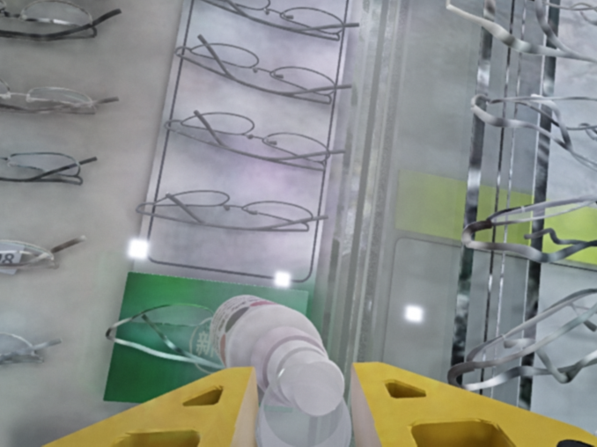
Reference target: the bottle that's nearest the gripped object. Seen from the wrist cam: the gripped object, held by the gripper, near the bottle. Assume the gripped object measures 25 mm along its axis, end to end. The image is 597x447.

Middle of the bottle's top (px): [318, 388]
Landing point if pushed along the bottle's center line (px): [296, 398]
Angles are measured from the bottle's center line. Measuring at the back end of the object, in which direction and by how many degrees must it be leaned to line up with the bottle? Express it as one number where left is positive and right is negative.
-14°
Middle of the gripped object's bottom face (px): [303, 404]
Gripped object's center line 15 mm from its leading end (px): [303, 418]
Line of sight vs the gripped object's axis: 9°
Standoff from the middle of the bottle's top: 5.8 mm
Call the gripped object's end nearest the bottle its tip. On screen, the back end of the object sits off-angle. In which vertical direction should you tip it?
Down
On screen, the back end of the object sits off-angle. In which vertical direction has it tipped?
Up
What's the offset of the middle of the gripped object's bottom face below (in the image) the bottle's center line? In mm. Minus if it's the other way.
1.9
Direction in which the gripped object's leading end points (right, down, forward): [0.01, 0.22, 0.98]
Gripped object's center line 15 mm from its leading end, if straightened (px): [323, 424]
